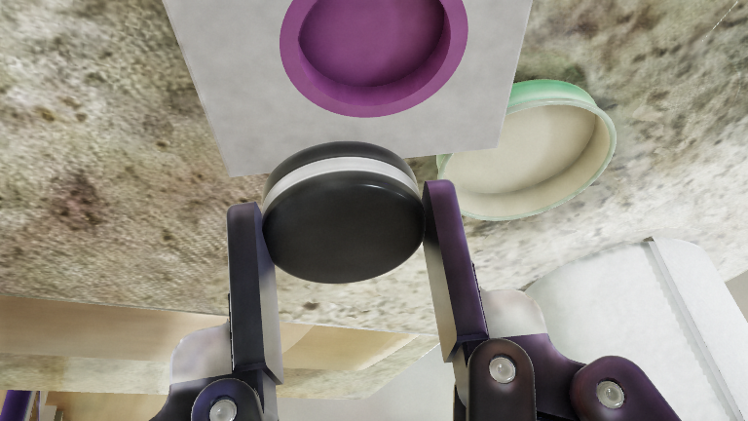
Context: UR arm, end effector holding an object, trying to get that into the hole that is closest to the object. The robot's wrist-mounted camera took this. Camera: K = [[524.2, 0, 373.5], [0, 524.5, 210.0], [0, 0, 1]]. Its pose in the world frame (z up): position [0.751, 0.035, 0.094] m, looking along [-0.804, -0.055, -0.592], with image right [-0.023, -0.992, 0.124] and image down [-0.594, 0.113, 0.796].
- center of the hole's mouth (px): (375, 47)
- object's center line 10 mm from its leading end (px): (344, 227)
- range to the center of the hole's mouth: 14.8 cm
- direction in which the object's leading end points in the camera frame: [-0.13, -0.76, 0.64]
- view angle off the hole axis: 37 degrees
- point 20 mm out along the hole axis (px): (385, 97)
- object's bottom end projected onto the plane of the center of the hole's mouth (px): (330, 105)
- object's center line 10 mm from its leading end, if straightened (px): (344, 229)

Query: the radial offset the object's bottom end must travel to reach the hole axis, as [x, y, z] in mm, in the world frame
[18.9, -13.8, 0.0]

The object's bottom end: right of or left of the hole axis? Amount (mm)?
left, 15 mm

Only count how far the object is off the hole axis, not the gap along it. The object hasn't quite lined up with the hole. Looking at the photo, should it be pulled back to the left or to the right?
It should be pulled back to the right.

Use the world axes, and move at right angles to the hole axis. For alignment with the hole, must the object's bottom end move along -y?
yes

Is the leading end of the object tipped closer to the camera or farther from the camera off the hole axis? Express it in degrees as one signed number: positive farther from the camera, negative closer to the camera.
4

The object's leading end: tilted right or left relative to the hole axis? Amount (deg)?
left, 1 degree

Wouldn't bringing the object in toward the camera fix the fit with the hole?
Yes

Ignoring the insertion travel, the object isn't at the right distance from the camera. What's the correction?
Bring it closer to the camera.

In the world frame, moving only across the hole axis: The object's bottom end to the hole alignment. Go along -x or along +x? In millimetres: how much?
+x, 19 mm
